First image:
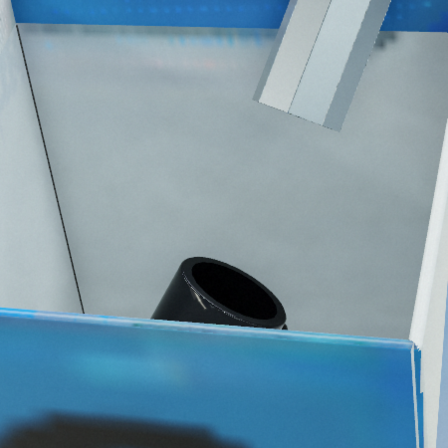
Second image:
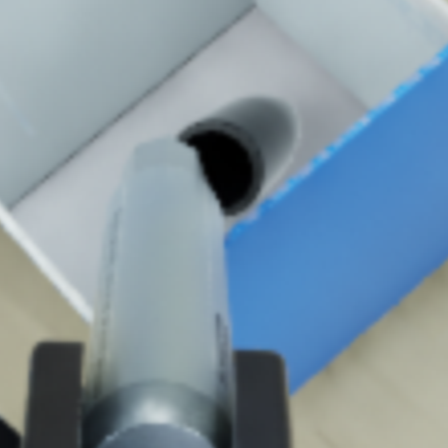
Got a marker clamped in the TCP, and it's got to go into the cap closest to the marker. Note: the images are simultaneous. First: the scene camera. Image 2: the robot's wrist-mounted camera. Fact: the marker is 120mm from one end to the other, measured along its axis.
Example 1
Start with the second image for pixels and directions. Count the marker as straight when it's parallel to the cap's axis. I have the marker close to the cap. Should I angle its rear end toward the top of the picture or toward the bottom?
Top

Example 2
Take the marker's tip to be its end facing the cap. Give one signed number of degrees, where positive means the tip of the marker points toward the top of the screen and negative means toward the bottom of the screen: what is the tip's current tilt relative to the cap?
5

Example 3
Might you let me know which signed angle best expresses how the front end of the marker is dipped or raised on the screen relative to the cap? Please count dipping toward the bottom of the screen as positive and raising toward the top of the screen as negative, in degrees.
-5°

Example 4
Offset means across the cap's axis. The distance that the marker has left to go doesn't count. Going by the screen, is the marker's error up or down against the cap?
The error is up on the screen.

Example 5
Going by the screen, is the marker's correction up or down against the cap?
The correction is down on the screen.

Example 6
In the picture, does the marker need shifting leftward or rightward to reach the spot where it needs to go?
It needs shifting leftward.

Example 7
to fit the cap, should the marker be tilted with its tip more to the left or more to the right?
right
